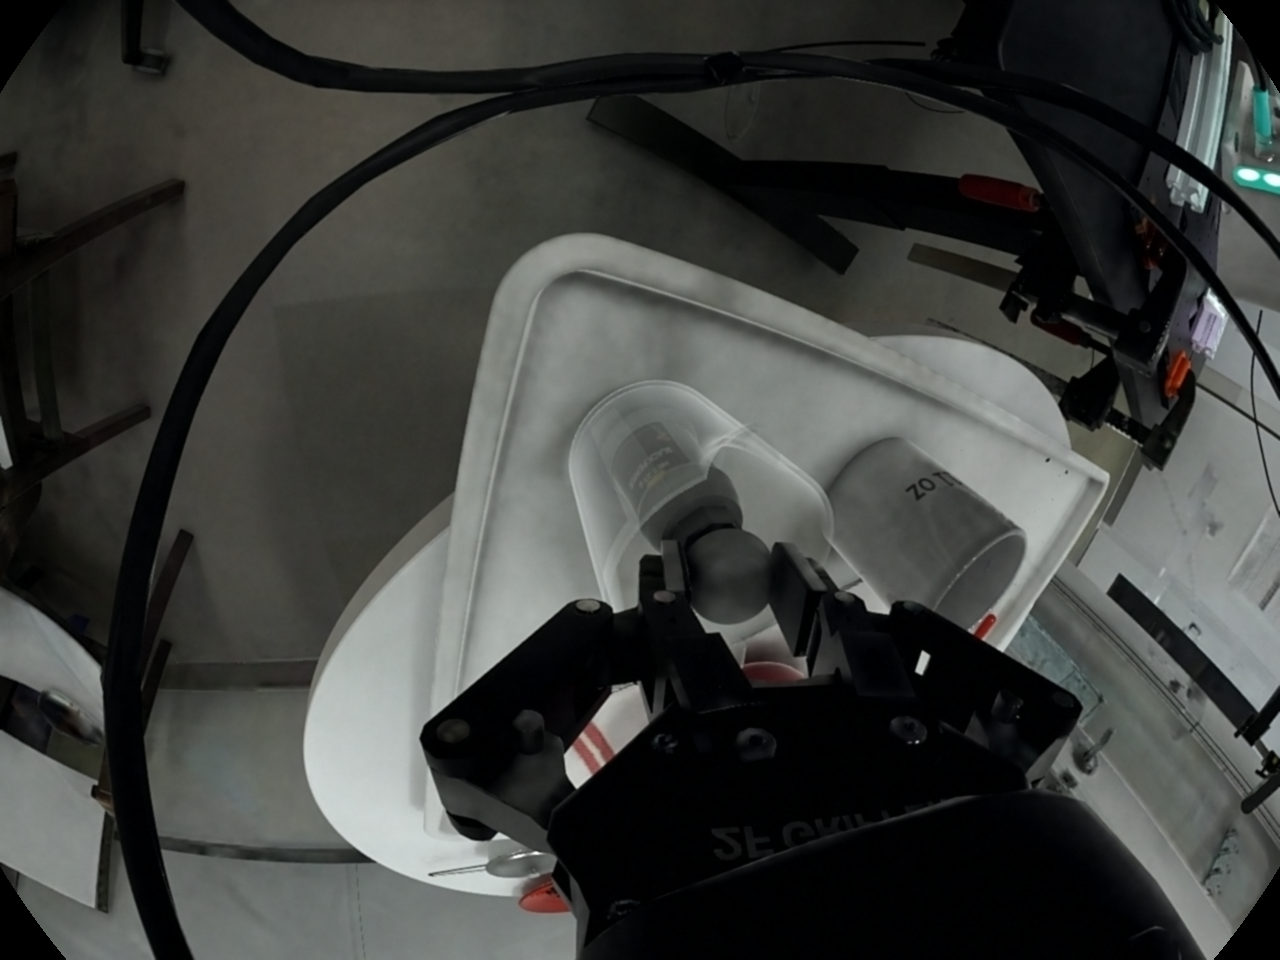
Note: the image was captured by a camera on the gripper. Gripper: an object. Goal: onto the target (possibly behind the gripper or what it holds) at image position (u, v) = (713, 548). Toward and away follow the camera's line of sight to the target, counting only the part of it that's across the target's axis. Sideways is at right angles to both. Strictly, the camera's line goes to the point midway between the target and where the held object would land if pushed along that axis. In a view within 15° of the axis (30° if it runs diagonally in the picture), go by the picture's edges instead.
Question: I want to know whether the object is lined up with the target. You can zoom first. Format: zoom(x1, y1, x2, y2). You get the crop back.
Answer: zoom(660, 490, 830, 660)
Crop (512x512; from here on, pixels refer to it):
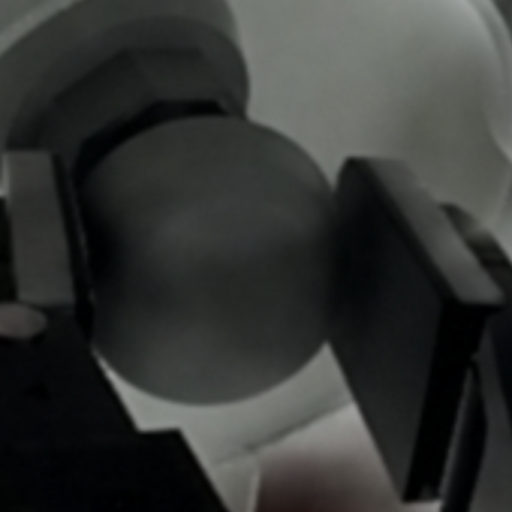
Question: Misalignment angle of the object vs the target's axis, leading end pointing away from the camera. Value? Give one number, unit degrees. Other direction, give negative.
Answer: 23.9
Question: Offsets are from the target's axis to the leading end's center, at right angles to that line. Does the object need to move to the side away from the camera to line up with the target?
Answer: No
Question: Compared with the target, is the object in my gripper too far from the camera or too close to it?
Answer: It's too far from the camera.
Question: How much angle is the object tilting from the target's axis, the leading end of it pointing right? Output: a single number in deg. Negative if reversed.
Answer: 6.2
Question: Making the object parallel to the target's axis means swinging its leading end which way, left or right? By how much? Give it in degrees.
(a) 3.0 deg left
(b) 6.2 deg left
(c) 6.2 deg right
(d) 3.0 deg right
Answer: b
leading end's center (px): [201, 249]
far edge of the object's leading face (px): [263, 353]
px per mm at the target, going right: 8.9
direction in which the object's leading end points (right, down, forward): [0.00, -0.27, 0.96]
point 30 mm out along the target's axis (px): [284, 358]
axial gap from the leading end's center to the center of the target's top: 10.5 mm
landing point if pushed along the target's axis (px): [162, 189]
